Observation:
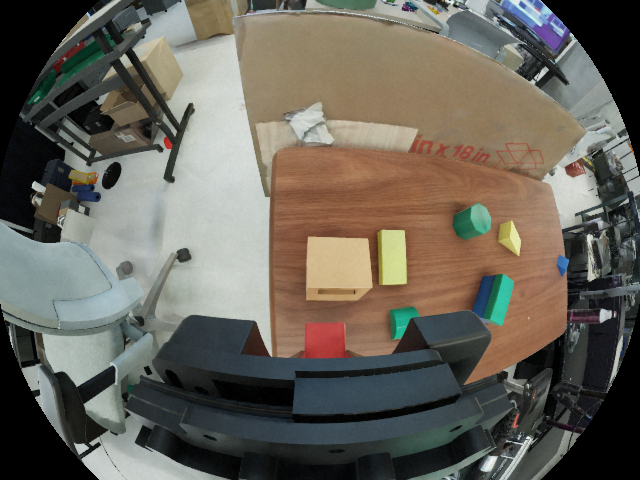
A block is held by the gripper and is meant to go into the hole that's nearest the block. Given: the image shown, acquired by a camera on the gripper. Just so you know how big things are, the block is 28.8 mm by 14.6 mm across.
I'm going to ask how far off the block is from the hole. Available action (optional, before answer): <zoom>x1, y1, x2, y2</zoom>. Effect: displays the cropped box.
<zoom>280, 260, 390, 370</zoom>
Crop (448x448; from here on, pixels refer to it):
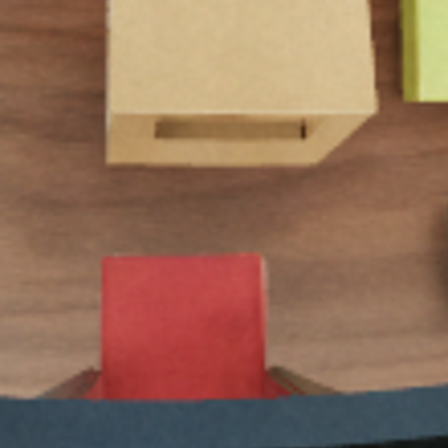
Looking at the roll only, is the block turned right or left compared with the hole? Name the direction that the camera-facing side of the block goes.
Left
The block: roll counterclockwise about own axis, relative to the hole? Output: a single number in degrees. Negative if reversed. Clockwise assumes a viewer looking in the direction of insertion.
+13
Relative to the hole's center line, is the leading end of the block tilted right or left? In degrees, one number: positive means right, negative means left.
0
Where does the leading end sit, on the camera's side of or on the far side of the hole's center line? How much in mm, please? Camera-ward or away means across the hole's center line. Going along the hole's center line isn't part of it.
Hard to tell from this view: somewhere between 13.0 mm to the camera's side and 2.0 mm to the far side. A closer look or another angle would help.
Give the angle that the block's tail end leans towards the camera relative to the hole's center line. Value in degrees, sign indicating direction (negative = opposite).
-2
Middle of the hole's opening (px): (236, 130)
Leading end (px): (185, 257)
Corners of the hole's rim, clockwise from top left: (158, 119), (326, 119), (306, 140), (152, 139)
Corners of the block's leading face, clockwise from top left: (99, 255), (262, 252), (265, 256), (115, 260)
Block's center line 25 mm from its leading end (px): (186, 391)
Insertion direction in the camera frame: [0.00, -0.89, 0.45]
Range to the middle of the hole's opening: 17.9 cm
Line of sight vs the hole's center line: 77°
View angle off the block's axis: 86°
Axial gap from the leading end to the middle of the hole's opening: 25.0 mm
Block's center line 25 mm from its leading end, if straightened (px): (186, 392)
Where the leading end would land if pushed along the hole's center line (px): (184, 125)
